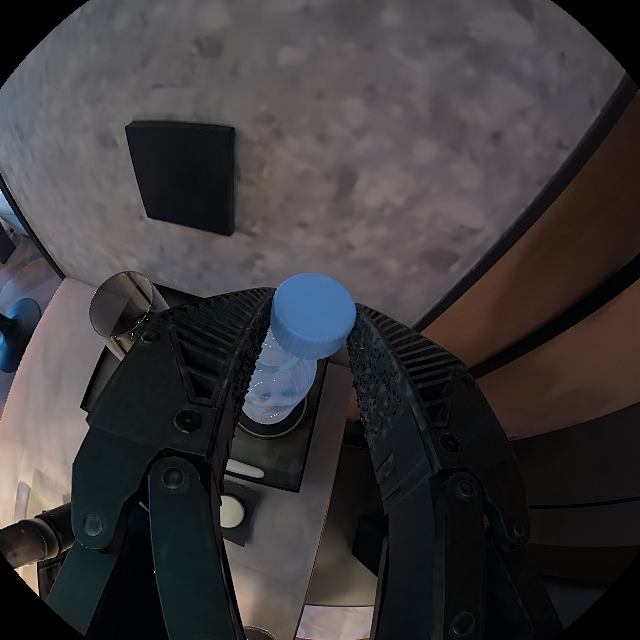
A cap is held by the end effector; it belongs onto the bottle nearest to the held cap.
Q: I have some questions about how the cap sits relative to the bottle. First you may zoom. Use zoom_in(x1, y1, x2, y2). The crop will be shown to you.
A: zoom_in(220, 290, 370, 440)
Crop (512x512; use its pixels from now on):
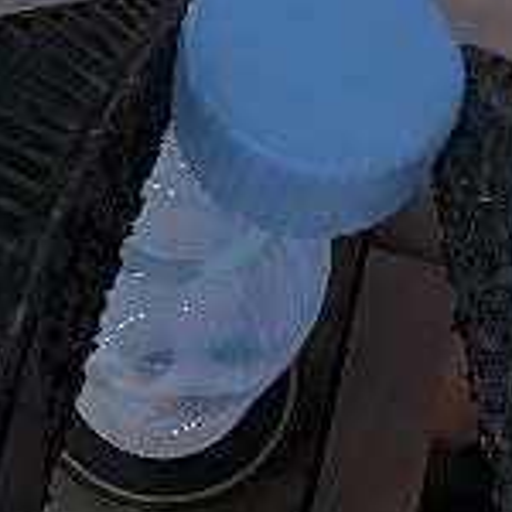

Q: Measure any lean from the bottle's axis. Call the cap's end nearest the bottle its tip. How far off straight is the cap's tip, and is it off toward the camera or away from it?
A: 5°, toward the camera

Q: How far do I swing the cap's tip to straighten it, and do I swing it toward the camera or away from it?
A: 5°, away from the camera

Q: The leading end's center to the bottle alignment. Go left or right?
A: left

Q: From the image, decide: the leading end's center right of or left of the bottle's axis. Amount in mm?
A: 13.8 mm right

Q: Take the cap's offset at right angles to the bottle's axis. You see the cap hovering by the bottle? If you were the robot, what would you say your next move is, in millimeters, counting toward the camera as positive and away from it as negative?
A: -5.4 mm

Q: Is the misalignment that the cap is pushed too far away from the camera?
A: No
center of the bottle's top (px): (183, 155)
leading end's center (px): (304, 117)
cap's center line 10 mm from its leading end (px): (320, 68)
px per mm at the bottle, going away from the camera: 6.3
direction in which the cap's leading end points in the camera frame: [-0.21, 0.53, 0.82]
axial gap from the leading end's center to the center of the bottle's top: 30.1 mm
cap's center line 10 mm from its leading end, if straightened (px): (320, 74)
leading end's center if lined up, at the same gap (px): (197, 49)
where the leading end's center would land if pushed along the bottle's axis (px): (268, 211)
